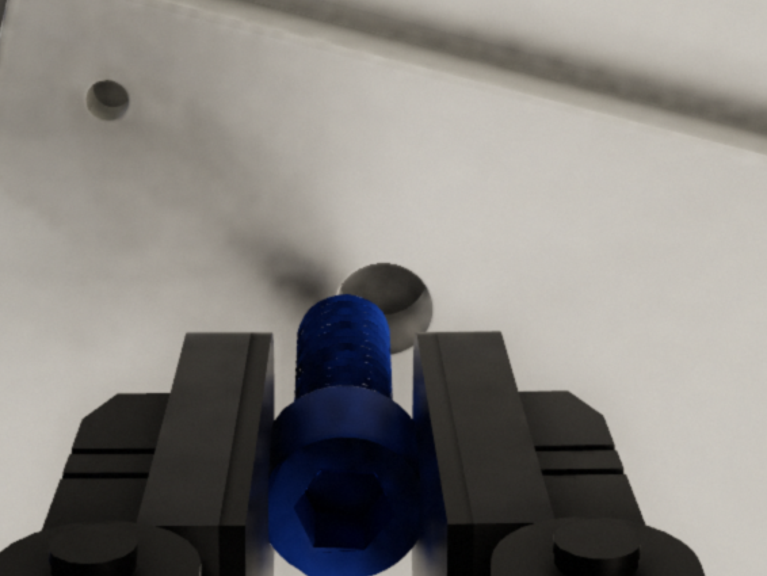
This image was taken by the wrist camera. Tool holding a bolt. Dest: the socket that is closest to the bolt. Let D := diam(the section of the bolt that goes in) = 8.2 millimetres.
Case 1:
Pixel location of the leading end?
x=343, y=334
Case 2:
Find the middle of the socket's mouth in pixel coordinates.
x=383, y=309
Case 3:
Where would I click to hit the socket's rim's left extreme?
x=334, y=309
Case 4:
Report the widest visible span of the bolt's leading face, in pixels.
93
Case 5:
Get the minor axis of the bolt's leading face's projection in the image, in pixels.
82
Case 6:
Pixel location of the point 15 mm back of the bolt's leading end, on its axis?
x=343, y=420
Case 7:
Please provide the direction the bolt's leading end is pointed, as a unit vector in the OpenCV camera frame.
[-0.04, -0.32, 0.95]
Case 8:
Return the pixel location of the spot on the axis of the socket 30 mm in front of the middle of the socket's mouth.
x=384, y=462
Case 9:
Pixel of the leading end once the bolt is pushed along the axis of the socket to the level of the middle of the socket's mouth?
x=344, y=309
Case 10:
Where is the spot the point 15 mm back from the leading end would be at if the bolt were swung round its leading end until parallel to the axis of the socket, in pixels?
x=340, y=408
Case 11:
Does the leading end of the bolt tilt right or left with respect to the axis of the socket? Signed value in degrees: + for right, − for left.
-1
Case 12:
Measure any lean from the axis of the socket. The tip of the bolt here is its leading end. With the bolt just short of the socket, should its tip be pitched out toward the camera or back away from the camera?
Back away from the camera
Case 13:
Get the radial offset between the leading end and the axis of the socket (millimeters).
4
